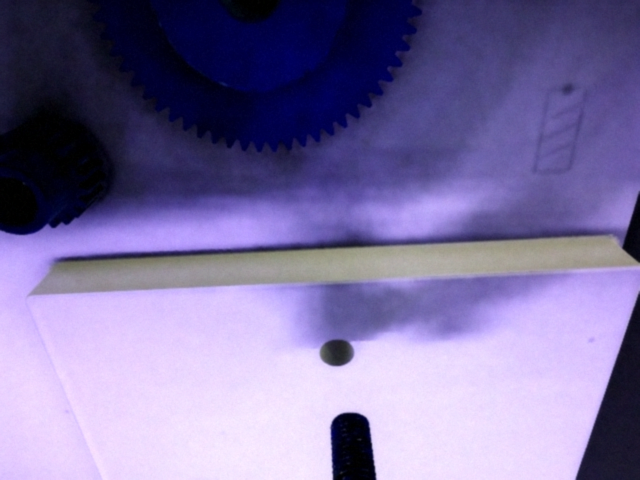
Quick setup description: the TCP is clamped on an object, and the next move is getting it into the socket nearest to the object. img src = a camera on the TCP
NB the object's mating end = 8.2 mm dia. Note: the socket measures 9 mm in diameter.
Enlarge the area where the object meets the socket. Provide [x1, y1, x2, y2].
[270, 260, 490, 480]
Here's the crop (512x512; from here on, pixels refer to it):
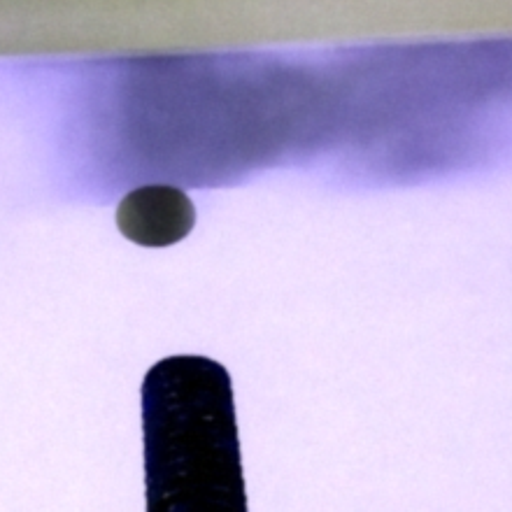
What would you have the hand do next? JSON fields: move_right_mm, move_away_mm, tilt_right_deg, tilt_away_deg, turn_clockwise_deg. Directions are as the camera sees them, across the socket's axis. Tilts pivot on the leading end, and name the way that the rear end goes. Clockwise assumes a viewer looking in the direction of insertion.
{"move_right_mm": -1.7, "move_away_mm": 2.9, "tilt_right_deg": 1, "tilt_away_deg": 0, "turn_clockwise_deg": 0}
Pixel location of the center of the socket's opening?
(155, 217)
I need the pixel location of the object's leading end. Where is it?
(185, 381)
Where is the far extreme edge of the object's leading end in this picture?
(188, 411)
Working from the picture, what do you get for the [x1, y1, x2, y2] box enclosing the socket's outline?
[116, 186, 195, 247]
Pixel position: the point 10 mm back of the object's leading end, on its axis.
(193, 480)
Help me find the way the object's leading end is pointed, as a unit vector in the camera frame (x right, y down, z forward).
[0.00, -0.48, 0.88]
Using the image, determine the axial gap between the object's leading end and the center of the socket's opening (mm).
24.9
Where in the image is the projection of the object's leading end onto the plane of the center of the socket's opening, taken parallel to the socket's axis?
(169, 196)
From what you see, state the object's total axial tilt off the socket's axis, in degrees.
1
